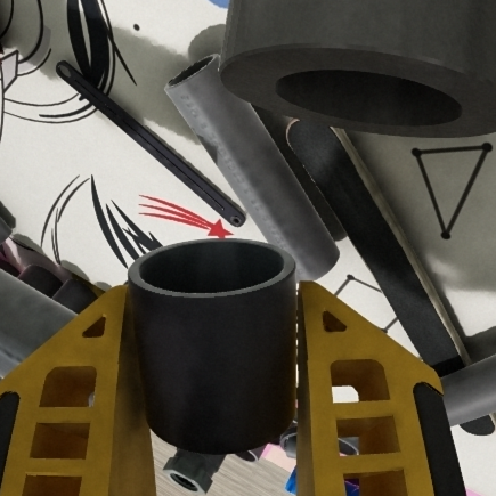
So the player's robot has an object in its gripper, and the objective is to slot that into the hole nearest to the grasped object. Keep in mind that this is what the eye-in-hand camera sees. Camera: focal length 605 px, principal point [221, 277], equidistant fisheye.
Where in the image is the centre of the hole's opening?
[367, 101]

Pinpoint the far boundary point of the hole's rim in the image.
[356, 121]

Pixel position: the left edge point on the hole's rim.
[273, 87]

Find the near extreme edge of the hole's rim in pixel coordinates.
[383, 74]

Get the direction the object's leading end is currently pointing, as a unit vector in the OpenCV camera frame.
[-0.05, -0.93, -0.37]

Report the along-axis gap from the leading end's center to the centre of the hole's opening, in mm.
37.0 mm

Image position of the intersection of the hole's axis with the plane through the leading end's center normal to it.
[343, 284]

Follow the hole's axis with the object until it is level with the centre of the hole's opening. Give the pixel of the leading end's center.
[237, 86]

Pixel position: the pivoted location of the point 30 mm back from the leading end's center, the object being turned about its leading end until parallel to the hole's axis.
[190, 406]

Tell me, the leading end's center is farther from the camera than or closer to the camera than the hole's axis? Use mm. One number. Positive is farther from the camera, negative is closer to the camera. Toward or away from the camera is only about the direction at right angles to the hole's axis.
3.1

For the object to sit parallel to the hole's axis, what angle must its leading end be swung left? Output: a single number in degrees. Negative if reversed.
-9.0

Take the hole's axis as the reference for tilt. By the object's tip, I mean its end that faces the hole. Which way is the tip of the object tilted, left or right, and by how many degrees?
Left, 9.0 degrees

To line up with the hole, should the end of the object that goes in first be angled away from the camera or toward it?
away

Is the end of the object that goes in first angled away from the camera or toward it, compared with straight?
toward

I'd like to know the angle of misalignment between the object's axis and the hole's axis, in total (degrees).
21.6 degrees
